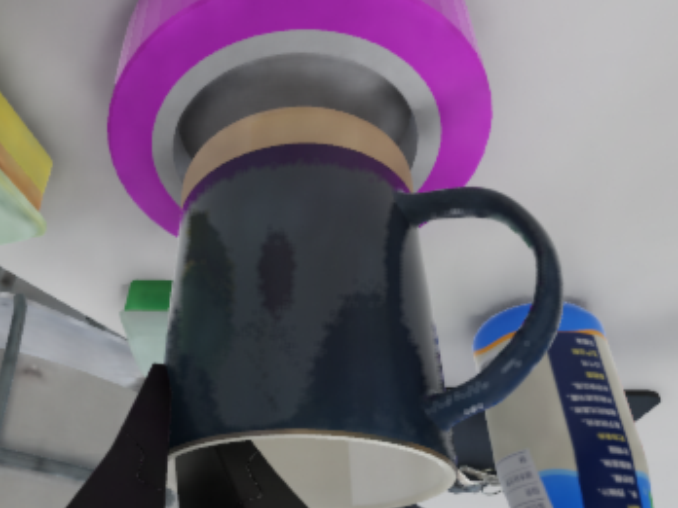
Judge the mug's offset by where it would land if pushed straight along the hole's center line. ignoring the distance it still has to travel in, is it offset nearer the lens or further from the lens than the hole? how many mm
further from the lens, 9 mm

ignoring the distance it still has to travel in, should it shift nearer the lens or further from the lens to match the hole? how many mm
nearer the lens, 9 mm
